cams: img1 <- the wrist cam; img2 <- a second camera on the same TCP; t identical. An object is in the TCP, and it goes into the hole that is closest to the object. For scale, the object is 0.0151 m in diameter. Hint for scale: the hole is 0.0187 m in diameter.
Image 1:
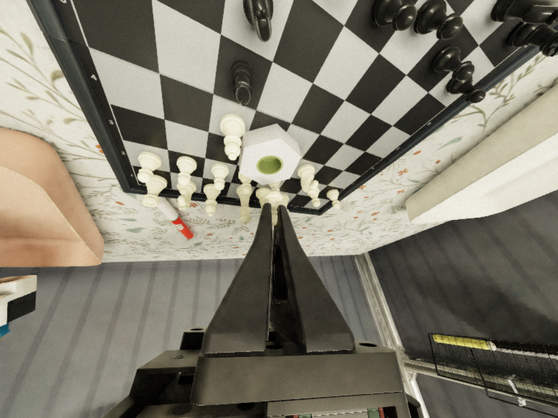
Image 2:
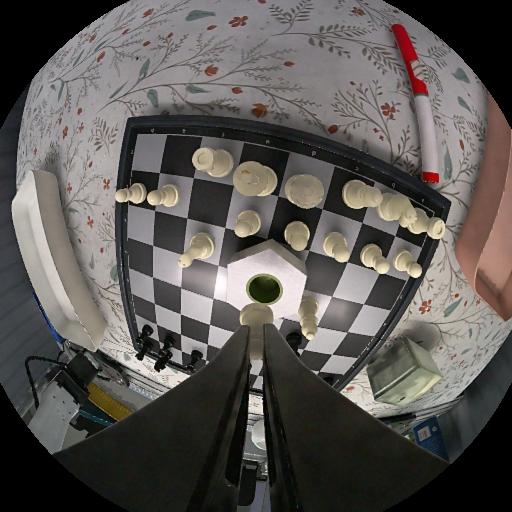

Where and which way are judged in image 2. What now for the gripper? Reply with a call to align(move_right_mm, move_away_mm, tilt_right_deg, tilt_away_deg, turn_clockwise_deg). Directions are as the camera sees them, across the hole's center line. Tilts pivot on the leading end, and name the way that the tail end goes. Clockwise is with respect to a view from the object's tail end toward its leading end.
align(1.0, 4.1, -9, -5, 0)
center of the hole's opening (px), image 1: [269, 165]
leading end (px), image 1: [273, 197]
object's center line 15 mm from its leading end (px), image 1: [273, 213]
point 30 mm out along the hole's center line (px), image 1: [273, 195]
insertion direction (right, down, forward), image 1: [-0.13, -0.87, 0.48]
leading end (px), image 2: [256, 314]
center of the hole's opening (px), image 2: [264, 290]
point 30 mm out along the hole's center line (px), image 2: [257, 323]
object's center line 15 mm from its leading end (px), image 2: [256, 340]
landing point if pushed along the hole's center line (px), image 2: [263, 284]
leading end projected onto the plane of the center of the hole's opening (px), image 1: [269, 169]
